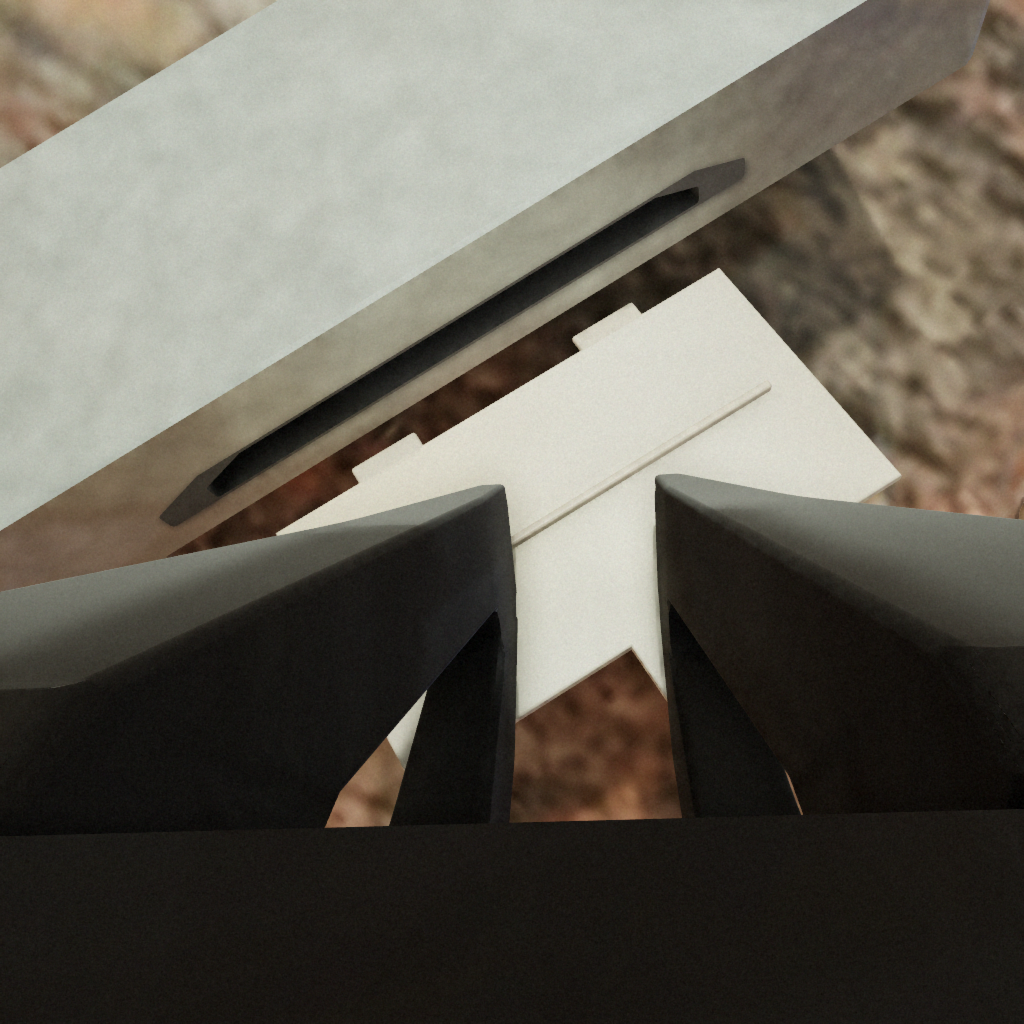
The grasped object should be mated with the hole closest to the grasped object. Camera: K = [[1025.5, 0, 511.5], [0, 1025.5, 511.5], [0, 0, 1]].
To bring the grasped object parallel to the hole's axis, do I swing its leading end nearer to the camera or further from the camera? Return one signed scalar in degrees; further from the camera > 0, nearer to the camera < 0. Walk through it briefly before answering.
If it were straight, the grasped object would be seen about 62° from end-on
It's seen about 61° from end-on
Its rear end leans 62 - 61 = 1° nearer to the camera, so its leading end points further from the camera
Answer: -1
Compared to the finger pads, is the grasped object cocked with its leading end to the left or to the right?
left
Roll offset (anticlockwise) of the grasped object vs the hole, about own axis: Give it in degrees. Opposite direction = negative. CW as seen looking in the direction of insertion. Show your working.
Across its leading end, its midline runs from (351, 470) to (631, 302)
Matched to the hole, that would run from (354, 475) to (631, 296)
So it's rolled about 4° clockwise
Answer: -4
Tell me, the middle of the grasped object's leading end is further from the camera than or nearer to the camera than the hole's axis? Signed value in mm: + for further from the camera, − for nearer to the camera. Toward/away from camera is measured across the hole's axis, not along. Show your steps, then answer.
Leading end at (493, 385), hole at (454, 337)
Gap along the axis ≈ 2.3 mm
Pushed straight in, it lands at (483, 370)
Its miss has a component of 43.5 px further from the camera
Scale that way ≈ 4.73 px/mm
Offset = 43.5 / 4.73 = 9.2 mm
Answer: 9.2
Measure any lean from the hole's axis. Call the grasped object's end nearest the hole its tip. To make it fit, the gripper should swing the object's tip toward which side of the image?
Right
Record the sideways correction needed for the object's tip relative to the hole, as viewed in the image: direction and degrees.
Right, 2°
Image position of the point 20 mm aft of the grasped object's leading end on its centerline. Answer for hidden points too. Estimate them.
(591, 524)
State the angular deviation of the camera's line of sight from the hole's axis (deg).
59
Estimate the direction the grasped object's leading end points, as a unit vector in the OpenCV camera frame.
[-0.51, -0.77, 0.39]
